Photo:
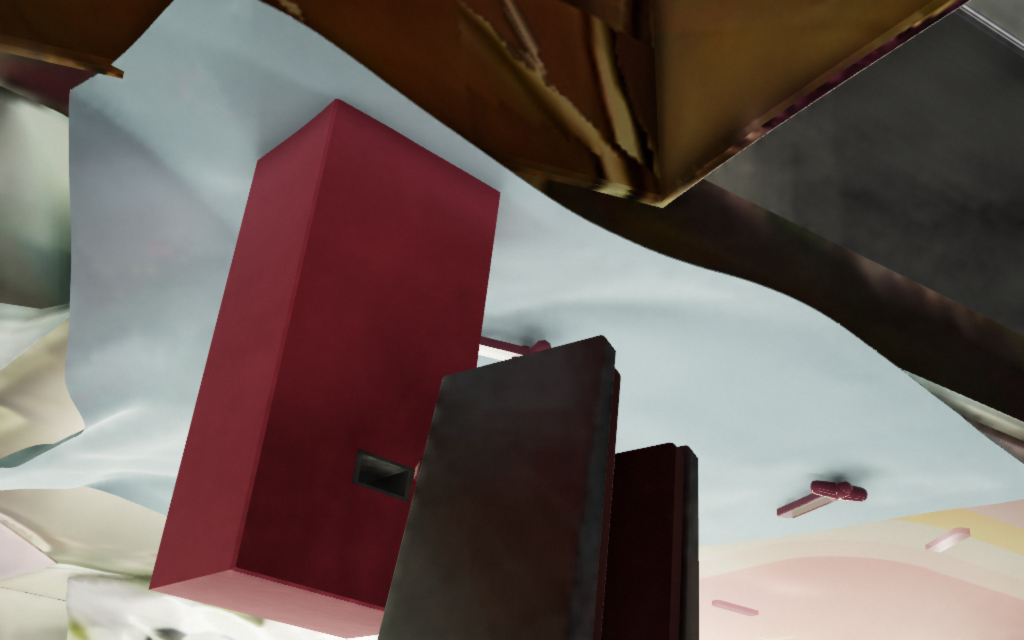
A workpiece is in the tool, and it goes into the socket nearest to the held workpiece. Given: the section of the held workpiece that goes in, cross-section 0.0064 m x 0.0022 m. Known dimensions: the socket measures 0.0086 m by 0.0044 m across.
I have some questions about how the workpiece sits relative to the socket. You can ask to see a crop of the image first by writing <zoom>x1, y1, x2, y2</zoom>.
<zoom>310, 440, 450, 580</zoom>
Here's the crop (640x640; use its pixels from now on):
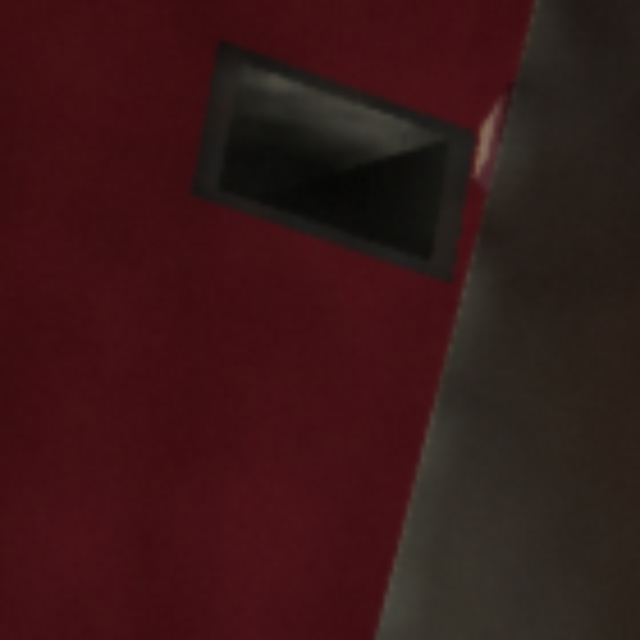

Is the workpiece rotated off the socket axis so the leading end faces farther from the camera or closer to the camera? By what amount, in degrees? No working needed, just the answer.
21 deg closer

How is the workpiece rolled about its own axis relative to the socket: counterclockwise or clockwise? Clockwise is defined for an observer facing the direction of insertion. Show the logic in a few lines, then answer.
Across its leading end, its midline runs from (501, 205) to (510, 153)
Matched to the socket, that would run from (505, 208) to (507, 150)
So it's rolled about 11° clockwise
Answer: clockwise

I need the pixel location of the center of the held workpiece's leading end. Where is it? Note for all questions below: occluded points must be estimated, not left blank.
(506, 179)

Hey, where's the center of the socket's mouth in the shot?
(336, 162)

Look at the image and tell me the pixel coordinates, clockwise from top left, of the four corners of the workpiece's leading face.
(462, 107), (557, 199), (549, 251), (453, 159)

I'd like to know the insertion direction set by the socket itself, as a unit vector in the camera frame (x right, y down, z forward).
[-0.65, 0.27, 0.71]

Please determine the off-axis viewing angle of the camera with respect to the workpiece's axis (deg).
59

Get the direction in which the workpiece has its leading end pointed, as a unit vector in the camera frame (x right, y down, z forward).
[-0.86, 0.28, 0.42]

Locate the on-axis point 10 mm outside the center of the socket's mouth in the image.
(513, 108)

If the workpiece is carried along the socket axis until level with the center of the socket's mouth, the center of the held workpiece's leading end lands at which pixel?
(352, 224)

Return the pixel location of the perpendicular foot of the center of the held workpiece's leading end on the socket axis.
(489, 115)
